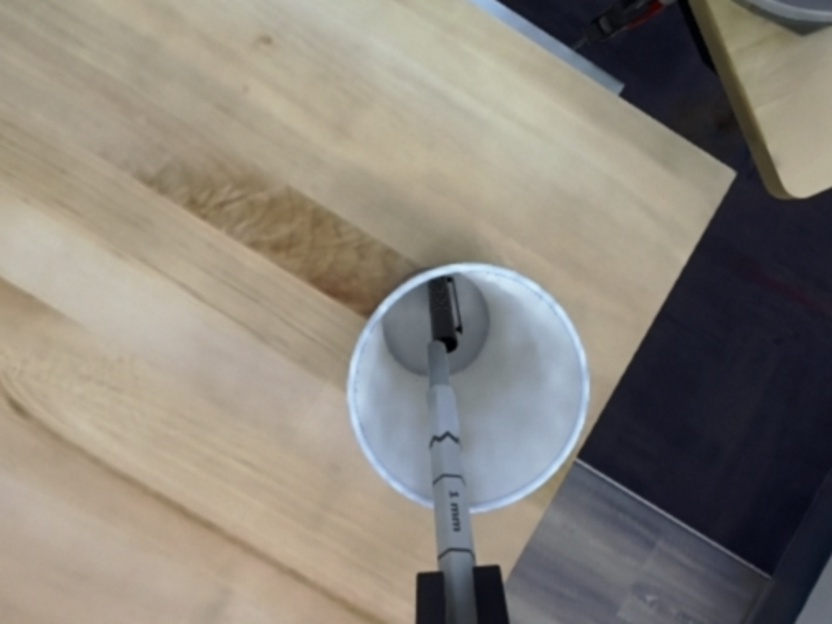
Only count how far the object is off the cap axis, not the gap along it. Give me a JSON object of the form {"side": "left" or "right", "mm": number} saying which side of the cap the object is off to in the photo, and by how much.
{"side": "left", "mm": 4}
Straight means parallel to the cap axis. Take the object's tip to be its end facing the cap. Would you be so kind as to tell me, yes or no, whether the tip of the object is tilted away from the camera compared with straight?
Yes
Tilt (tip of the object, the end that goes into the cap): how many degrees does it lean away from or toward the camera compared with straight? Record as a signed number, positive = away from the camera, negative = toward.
7°
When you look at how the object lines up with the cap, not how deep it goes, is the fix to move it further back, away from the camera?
Yes
